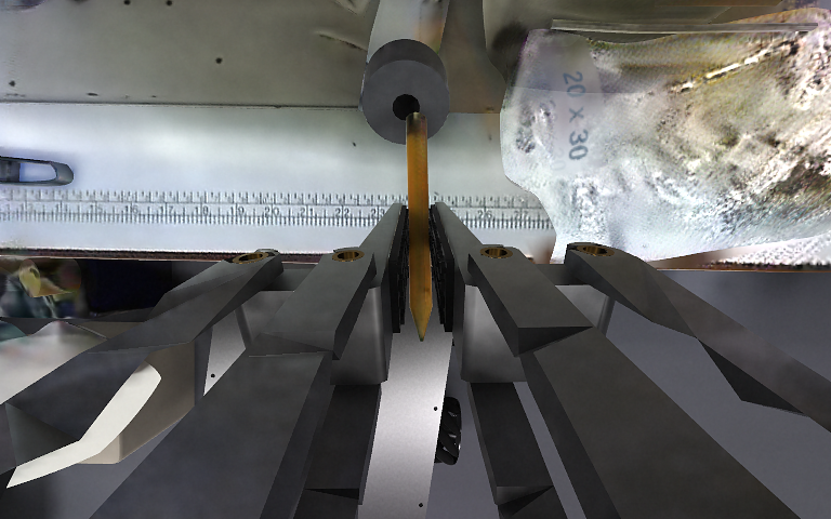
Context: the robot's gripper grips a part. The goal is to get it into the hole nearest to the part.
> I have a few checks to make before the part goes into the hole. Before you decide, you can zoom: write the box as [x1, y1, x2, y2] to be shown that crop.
[370, 80, 480, 190]
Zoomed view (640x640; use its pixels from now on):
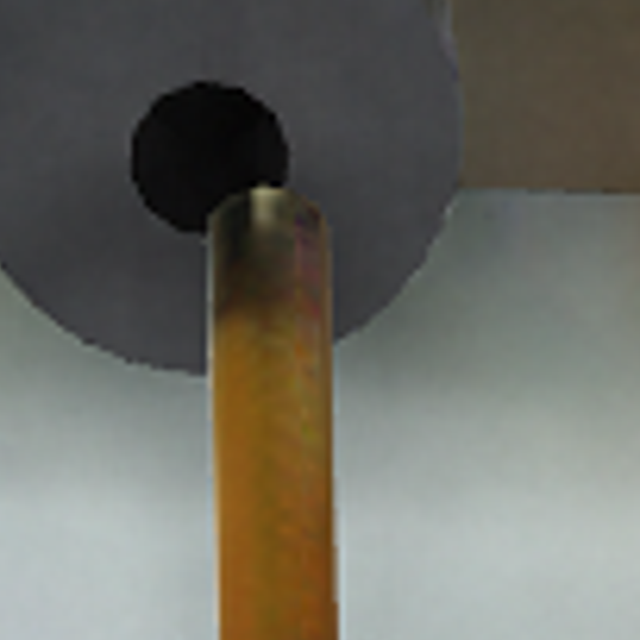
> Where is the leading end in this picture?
(266, 222)
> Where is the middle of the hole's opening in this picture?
(209, 162)
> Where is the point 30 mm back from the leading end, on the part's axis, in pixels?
(274, 503)
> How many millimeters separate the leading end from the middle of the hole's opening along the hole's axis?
8.7 mm
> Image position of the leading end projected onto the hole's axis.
(210, 218)
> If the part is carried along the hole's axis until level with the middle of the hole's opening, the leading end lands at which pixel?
(264, 166)
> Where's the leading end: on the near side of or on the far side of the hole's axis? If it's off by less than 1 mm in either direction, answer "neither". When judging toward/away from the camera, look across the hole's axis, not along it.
neither
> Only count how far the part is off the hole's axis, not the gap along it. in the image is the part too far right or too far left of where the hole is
too far right
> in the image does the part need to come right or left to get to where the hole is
left
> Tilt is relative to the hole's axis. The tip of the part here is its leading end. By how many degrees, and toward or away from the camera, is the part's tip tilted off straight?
16 degrees, toward the camera.
